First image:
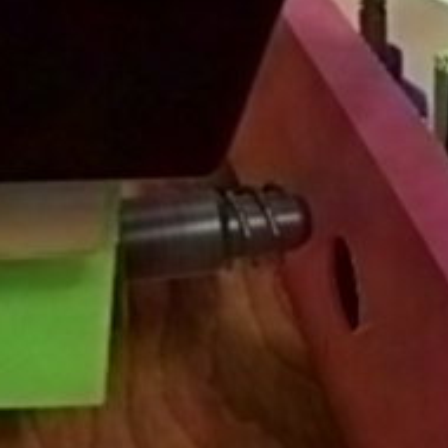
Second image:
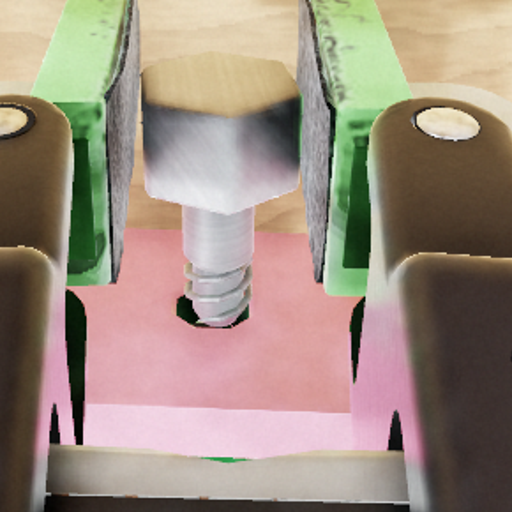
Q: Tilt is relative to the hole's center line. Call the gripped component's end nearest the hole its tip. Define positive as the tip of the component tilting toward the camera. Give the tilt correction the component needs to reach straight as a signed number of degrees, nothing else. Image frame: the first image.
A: 3

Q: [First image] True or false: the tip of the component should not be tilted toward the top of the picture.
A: False

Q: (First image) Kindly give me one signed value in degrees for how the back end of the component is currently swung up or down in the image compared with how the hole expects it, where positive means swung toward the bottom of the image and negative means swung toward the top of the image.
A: -2°

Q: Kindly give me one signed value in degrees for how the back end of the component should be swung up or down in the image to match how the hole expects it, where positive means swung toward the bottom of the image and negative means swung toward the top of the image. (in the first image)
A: +2°

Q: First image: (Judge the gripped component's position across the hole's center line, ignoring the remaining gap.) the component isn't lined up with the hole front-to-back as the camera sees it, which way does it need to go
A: back, away from the camera

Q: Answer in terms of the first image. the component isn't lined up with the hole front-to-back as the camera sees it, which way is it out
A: forward, toward the camera

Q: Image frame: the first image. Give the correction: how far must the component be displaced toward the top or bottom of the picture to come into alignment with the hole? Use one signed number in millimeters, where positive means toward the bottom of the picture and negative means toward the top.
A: +8.3 mm

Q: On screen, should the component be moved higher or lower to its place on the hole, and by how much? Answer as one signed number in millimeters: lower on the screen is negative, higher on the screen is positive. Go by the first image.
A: -8.3 mm

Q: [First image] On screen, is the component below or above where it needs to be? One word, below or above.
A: above
